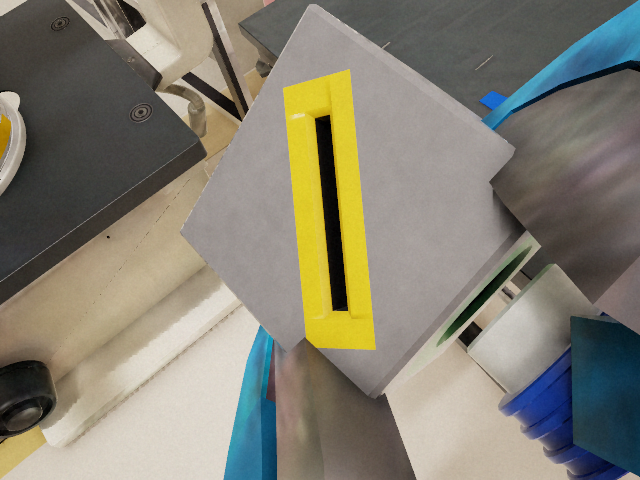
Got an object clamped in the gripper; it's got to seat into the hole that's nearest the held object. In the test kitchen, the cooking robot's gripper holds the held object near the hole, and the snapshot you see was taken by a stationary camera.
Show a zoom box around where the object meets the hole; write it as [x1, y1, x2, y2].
[350, 170, 600, 420]
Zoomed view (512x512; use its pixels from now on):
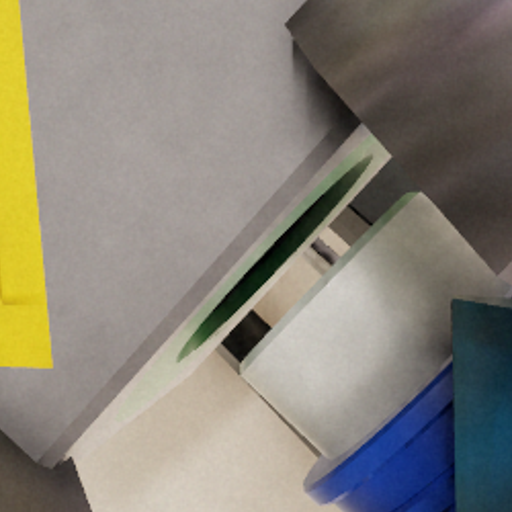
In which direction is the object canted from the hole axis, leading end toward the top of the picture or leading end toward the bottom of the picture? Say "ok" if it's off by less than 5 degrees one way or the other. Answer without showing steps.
ok
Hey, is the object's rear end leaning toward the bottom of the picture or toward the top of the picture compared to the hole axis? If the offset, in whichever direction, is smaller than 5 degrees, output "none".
none
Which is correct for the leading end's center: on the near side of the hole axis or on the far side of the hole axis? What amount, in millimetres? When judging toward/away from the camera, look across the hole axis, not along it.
Unclear from this view: probably between 10.0 mm to the near side and 7.0 mm to the far side. A closer look or another angle would help.
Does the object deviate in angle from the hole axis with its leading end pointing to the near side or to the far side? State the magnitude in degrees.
0 degrees
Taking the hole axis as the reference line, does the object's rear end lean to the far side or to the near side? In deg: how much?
0 degrees
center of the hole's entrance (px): (272, 259)
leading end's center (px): (322, 280)
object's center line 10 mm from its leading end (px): (387, 336)
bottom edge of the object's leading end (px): (235, 369)
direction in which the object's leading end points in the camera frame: [-0.67, -0.65, 0.36]
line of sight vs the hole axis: 86 degrees
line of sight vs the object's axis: 89 degrees
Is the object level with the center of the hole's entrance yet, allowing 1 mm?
no
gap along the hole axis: 6.1 mm
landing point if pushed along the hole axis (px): (284, 247)
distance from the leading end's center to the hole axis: 2.5 mm
